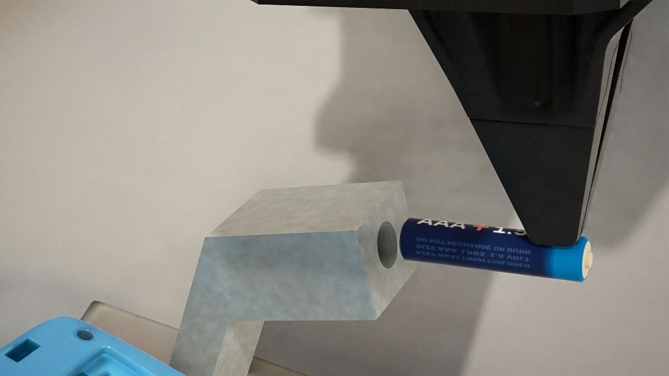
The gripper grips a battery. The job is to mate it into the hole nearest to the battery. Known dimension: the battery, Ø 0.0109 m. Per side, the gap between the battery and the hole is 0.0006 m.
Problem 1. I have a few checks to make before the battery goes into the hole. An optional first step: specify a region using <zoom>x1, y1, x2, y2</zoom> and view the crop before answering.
<zoom>330, 100, 560, 330</zoom>
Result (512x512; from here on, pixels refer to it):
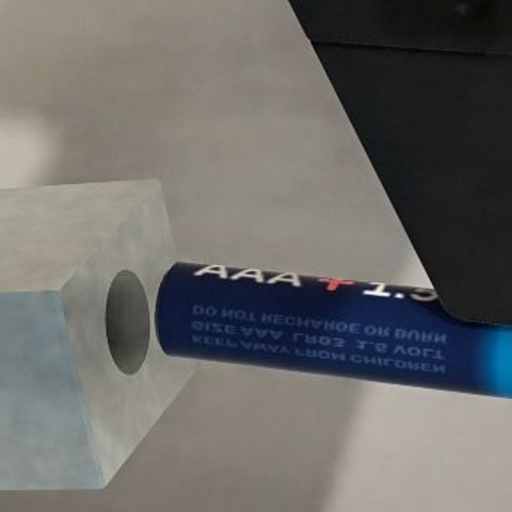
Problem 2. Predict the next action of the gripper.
Tilt the battery's rear end 8 degrees toward the top of the picture and 4 degrees to the near side, pivoting on its leading end. Move the battery 1.4 mm toward the bottom of the picture and 0.7 mm to the far side. Then push it straight in.
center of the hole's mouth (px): (128, 322)
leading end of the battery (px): (170, 308)
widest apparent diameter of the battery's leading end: 96 px
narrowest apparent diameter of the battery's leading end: 33 px
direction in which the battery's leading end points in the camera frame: [-0.91, -0.09, 0.41]
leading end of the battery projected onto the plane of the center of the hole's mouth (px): (125, 309)
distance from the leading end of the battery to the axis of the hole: 1.6 mm
